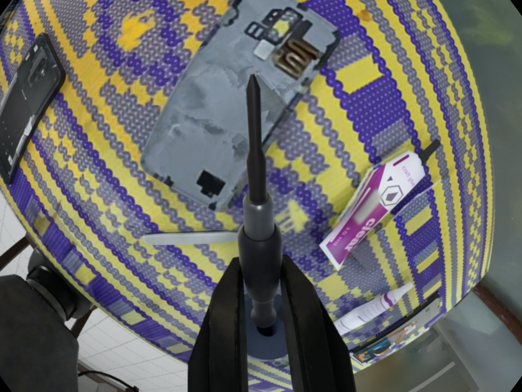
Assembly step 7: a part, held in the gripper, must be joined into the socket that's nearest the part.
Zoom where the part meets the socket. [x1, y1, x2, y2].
[210, 260, 310, 360]
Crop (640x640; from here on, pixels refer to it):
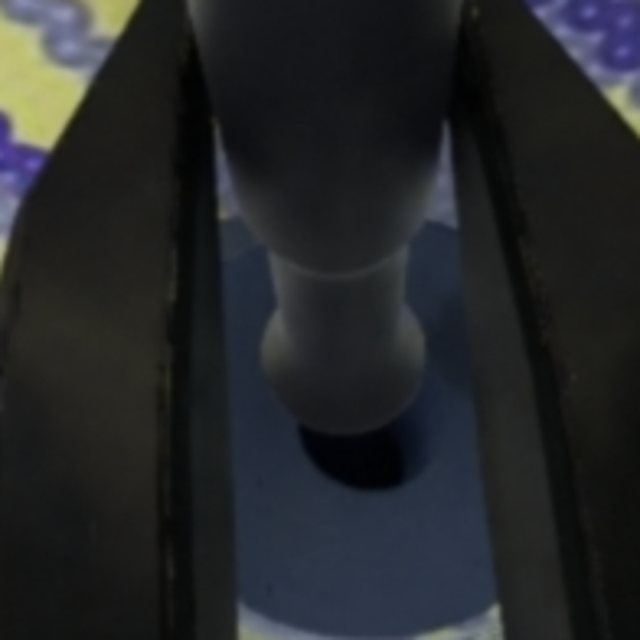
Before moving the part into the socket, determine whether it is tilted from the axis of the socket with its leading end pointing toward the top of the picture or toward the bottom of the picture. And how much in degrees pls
Down, 1 degree
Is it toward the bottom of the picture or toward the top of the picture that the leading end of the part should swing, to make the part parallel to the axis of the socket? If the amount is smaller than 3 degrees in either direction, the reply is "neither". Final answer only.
neither
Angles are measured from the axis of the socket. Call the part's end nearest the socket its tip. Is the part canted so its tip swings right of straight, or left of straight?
Right
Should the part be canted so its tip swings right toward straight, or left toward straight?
Left
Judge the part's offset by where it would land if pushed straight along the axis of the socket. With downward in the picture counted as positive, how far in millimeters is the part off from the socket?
-2 mm
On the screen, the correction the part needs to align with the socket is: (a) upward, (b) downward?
(b) downward
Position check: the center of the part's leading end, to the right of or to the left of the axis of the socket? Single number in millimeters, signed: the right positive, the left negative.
-5
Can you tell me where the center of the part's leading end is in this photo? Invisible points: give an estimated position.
[343, 360]
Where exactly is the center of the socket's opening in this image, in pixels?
[371, 421]
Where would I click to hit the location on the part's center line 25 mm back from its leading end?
[340, 285]
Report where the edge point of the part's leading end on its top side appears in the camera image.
[343, 287]
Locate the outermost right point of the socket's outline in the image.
[445, 421]
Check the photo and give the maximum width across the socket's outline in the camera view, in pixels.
149 px
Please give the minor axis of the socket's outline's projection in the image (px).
138 px
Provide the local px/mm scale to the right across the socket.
9.0
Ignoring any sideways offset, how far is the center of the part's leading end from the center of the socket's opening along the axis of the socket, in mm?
Can't tell exactly from nearly end-on: probably 17 to 34 mm. A look from the side would settle it.
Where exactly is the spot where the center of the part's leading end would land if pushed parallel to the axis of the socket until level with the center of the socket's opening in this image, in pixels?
[324, 403]
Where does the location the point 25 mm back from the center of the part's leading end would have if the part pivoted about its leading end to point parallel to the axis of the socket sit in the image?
[375, 291]
